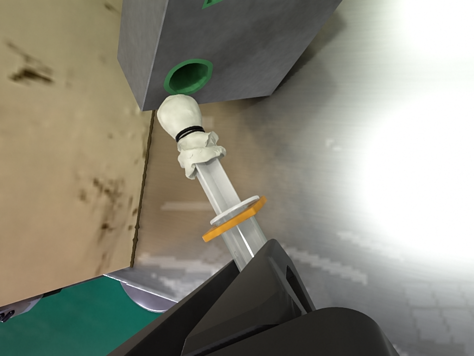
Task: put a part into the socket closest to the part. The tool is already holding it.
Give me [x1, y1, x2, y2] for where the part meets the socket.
[40, 0, 260, 220]
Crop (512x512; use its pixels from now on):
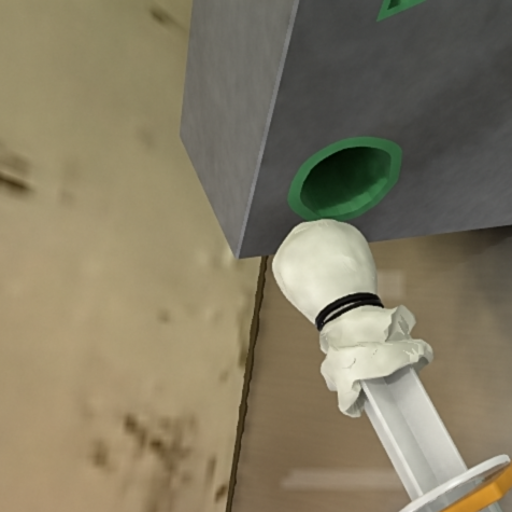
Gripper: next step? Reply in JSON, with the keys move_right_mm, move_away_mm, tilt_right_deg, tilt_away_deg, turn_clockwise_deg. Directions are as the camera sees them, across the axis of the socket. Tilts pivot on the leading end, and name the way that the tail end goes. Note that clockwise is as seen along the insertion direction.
{"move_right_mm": 11.8, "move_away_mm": 0.2, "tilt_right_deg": -1, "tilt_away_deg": -3, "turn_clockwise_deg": 0}
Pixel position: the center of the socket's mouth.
[347, 182]
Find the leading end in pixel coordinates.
[308, 233]
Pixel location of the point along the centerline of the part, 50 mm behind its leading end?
[422, 448]
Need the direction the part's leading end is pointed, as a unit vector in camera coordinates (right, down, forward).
[-0.47, -0.86, 0.19]
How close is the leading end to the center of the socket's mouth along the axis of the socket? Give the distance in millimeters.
6.8 mm
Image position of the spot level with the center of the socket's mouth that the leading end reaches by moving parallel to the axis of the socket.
[295, 207]
